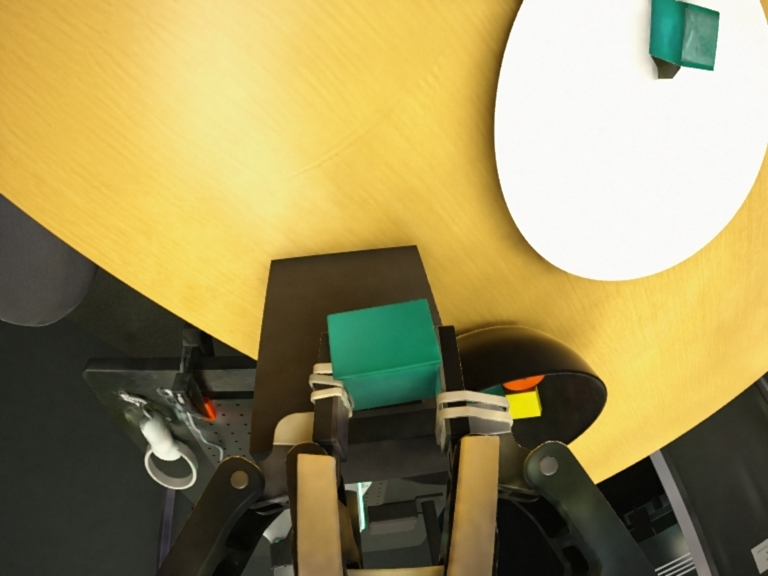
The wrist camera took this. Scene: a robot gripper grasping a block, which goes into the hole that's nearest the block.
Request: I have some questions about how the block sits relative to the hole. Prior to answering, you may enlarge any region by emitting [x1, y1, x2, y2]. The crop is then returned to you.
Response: [280, 270, 480, 470]
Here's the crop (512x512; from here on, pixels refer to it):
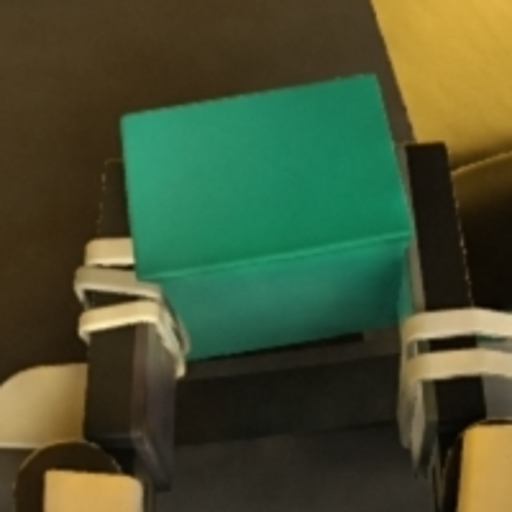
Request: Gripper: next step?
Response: Tilt the block's tail end 3° to the right and 15° further from the camera, pivoting on its leading end. Move the block 2.3 mm to the left and 2.0 mm further from the camera. Then push it straight in.
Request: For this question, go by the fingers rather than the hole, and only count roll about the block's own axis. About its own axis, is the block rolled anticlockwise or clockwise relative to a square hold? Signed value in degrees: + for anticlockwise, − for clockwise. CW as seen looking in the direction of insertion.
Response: +6
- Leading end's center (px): (278, 273)
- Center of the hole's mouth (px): (264, 289)
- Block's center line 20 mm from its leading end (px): (268, 220)
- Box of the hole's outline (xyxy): [153, 218, 384, 365]
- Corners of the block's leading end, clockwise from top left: (163, 222), (371, 187), (401, 325), (179, 362)
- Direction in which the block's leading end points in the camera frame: [0.08, 0.55, 0.83]
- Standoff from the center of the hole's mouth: 6.9 mm
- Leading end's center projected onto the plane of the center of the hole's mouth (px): (279, 299)
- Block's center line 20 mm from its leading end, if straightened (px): (276, 186)
